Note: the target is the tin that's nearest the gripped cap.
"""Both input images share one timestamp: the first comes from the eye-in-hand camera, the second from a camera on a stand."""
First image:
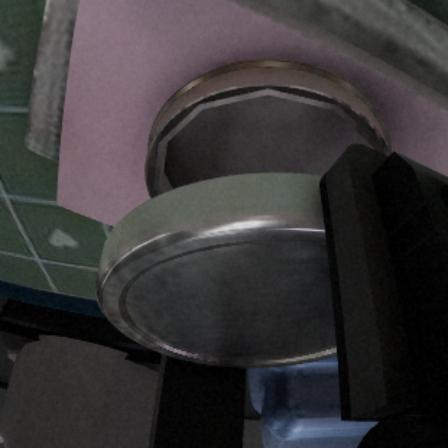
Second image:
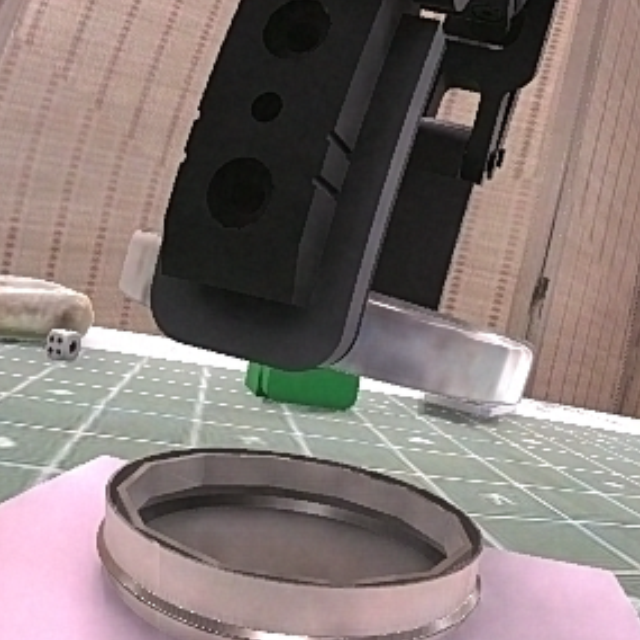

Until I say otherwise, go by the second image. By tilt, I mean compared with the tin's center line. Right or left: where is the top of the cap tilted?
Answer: right

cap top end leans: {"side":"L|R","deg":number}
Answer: {"side":"R","deg":5}

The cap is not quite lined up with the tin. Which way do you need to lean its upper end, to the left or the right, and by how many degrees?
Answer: To the left, 5°
